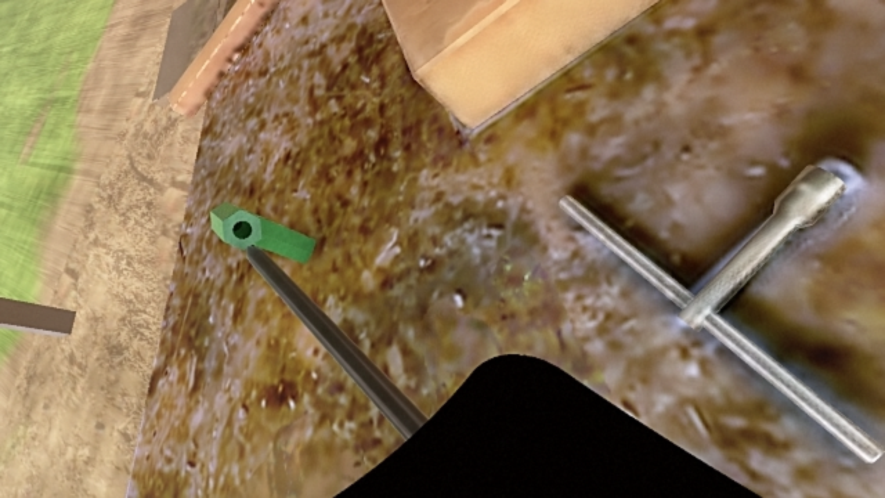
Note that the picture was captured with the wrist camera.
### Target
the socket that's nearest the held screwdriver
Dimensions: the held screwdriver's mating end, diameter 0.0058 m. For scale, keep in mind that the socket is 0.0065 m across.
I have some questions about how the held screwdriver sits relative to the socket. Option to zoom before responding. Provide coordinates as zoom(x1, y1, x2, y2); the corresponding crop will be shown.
zoom(190, 180, 330, 320)
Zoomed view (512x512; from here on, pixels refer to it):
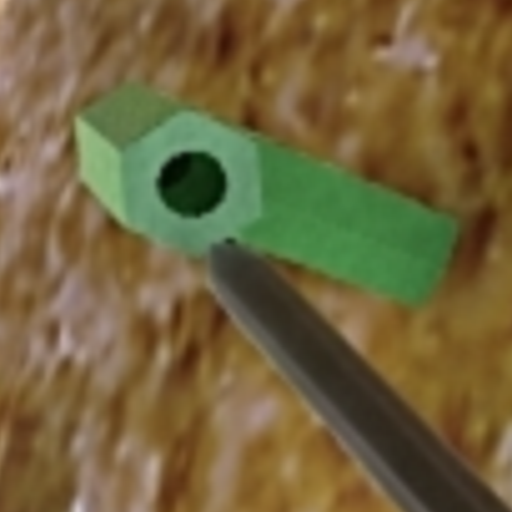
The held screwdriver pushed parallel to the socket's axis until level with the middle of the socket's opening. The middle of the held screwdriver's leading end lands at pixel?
x=201, y=237
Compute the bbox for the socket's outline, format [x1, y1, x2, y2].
[157, 150, 227, 217]
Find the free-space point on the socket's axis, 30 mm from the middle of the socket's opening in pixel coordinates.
x=244, y=221
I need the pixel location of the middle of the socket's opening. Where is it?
x=192, y=183
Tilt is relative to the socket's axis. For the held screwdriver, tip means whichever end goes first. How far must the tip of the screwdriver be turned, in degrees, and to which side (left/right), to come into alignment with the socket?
7 degrees, right
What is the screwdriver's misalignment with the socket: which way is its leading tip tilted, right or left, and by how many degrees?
Left, 7 degrees
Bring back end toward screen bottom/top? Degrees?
Toward screen top, 12°
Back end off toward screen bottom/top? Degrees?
Toward screen bottom, 12°
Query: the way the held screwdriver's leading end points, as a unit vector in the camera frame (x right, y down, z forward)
[-0.57, -0.32, 0.76]
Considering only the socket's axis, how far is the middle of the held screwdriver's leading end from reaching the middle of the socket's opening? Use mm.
Unclear when looking along the axis: roughly 0 to 19 mm. A look from the side would settle it.
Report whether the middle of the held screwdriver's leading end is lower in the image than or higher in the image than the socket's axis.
lower
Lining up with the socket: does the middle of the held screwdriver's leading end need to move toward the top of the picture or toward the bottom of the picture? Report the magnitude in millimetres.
up, 5 mm
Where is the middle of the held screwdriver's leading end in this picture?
x=212, y=247
